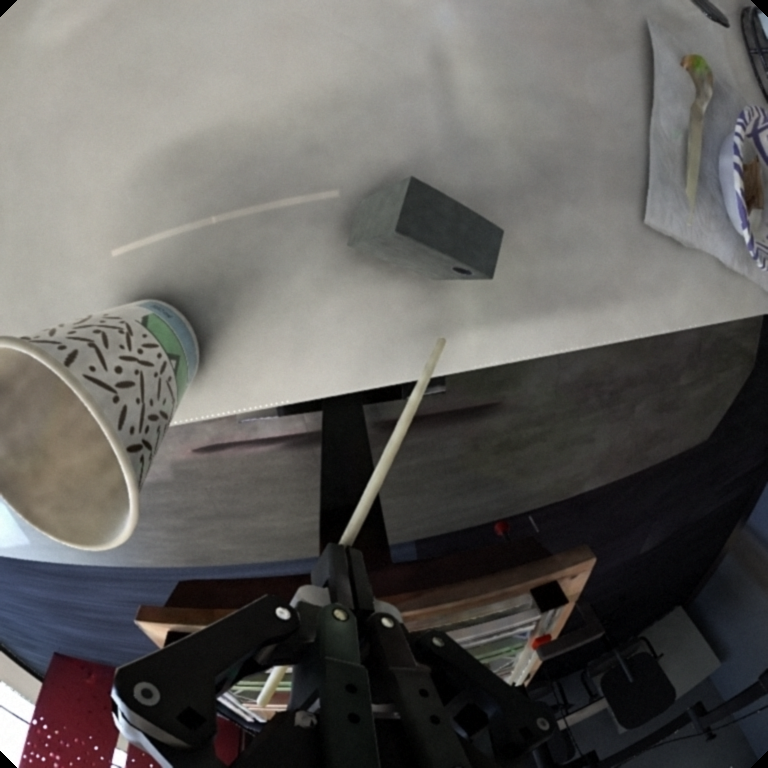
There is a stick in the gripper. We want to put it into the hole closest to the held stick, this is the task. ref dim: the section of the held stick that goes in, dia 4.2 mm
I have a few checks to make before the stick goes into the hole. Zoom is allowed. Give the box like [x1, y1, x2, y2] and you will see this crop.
[350, 220, 520, 390]
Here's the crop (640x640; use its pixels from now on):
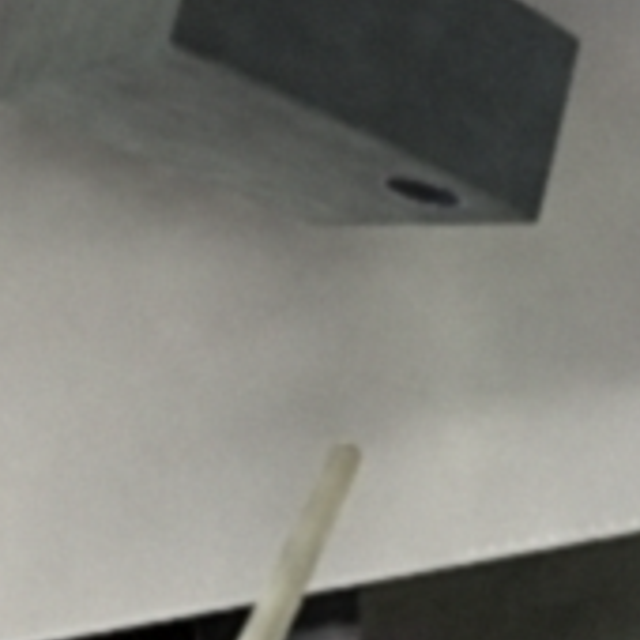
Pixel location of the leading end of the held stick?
[349, 446]
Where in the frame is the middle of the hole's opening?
[422, 192]
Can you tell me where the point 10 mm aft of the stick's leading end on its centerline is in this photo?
[312, 529]
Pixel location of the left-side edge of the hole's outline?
[384, 181]
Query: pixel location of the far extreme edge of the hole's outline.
[420, 201]
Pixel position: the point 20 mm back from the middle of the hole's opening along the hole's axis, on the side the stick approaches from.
[377, 365]
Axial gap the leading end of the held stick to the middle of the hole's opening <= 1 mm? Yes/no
no
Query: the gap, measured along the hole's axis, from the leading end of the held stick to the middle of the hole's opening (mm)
29.2 mm
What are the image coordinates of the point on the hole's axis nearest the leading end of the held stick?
[354, 447]
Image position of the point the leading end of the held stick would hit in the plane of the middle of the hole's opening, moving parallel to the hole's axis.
[417, 194]
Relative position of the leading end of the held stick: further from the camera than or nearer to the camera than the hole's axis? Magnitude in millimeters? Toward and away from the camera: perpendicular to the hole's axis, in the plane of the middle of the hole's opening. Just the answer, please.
further, 1.6 mm
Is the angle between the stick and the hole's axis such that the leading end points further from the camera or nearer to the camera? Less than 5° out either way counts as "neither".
further
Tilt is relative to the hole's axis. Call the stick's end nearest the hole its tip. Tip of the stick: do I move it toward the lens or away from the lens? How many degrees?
Toward the lens, 9°
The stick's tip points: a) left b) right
b
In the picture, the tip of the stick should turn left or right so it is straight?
left
